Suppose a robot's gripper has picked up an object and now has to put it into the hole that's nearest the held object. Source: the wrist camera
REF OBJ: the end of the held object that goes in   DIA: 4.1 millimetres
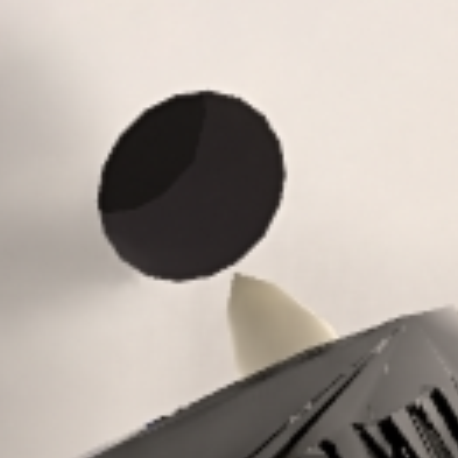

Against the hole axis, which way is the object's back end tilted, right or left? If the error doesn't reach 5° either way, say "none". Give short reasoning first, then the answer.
Leading end at (233, 272)
10 mm back along its center line: (283, 353)
If it were straight, that would be at (315, 343)
The difference has a component of 31.6 px left
At about 19.93 px/mm, that's 31.6 / 19.93 = 1.6 mm
Its back end leans asin(1.6 / 10) = 9° that way, so its leading end points right
So: left
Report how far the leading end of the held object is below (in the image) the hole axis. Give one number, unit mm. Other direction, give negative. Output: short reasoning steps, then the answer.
Leading end at (233, 272), hole at (193, 187)
Gap along the axis ≈ 3.8 mm
Pushed straight in, it lands at (205, 247)
Its miss has a component of 61.8 px down in the image
Scale that way ≈ 18.25 px/mm
Offset = 61.8 / 18.25 = 3.4 mm
So: 3.4
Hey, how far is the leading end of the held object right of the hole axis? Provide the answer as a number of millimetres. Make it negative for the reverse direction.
0.5
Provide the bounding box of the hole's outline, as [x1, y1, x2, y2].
[98, 90, 285, 281]
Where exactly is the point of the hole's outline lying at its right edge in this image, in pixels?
(286, 170)
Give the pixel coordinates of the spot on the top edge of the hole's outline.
(189, 91)
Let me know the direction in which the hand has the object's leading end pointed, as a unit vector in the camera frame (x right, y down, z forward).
[-0.32, -0.31, 0.90]
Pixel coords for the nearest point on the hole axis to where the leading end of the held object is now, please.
(221, 210)
